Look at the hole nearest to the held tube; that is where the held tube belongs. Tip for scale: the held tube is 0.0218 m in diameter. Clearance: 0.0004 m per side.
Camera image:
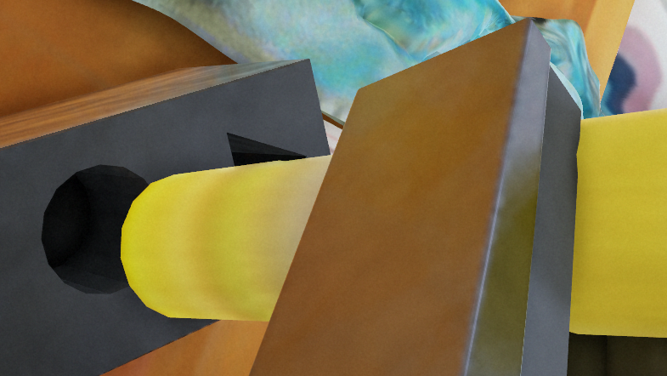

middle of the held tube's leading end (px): (181, 246)
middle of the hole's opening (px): (105, 229)
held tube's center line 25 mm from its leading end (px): (286, 241)
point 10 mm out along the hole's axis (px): (130, 234)
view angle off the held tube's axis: 34 degrees
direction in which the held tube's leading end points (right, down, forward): [-0.71, 0.08, 0.70]
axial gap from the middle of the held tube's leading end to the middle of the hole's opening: 26.9 mm
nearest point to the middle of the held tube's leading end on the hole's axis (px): (180, 244)
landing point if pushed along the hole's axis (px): (106, 230)
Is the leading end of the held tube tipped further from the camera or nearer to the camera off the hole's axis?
nearer
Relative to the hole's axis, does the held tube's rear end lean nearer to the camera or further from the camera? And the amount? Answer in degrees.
4 degrees further
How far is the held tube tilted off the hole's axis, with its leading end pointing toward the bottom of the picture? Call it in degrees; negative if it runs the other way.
+8
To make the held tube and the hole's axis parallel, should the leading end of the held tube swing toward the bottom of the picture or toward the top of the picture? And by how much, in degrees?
8 degrees up
